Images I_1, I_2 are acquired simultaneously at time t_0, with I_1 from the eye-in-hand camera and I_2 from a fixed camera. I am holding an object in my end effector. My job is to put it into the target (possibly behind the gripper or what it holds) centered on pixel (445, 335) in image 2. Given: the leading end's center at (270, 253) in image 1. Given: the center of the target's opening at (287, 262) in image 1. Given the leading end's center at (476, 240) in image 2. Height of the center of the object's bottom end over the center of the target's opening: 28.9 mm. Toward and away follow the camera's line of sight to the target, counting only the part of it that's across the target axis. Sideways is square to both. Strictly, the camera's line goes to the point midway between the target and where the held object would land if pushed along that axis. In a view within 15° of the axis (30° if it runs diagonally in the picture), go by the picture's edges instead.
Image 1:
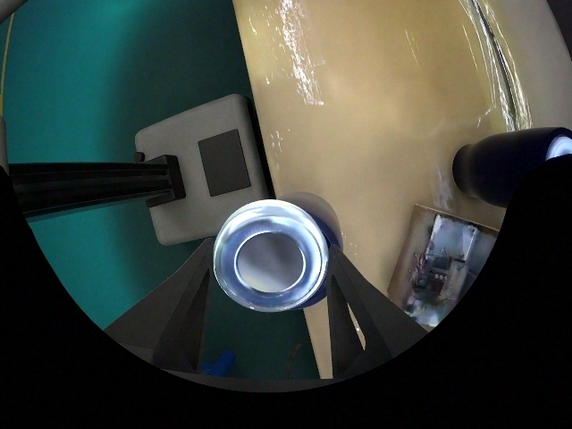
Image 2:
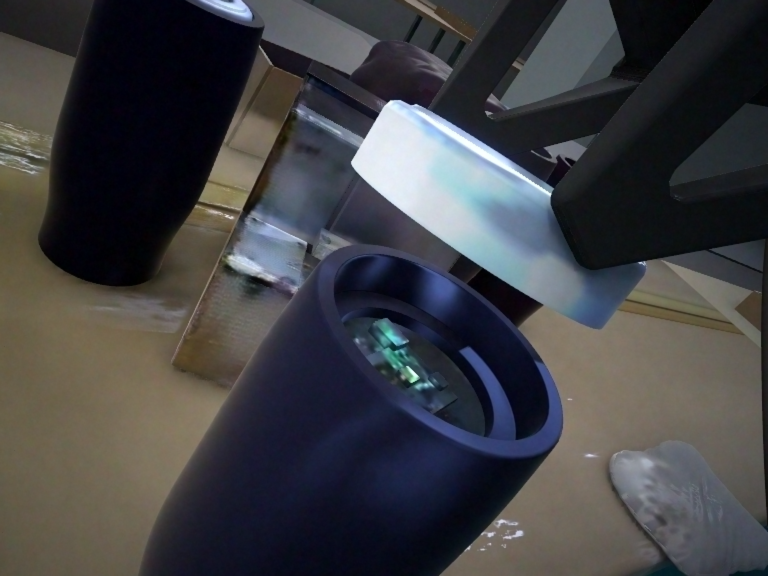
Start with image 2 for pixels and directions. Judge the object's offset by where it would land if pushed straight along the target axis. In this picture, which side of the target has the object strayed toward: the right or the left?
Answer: It has strayed toward the left.
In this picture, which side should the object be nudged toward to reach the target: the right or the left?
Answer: It should be nudged toward the right.
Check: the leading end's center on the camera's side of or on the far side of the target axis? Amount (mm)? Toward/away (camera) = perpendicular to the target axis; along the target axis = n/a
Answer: 13.4 mm to the camera's side
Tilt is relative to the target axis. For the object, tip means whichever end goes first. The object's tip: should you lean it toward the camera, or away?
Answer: away
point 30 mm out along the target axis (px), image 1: (280, 278)
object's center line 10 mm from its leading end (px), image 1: (270, 260)
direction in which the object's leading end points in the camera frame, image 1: [-0.06, -0.25, 0.97]
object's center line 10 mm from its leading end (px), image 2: (504, 198)
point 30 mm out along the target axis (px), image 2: (518, 242)
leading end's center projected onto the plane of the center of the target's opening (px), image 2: (403, 337)
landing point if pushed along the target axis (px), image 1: (278, 240)
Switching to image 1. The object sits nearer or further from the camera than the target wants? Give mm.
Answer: Nearer, 10.3 mm.
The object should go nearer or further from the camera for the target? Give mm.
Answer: Further, 10.3 mm.
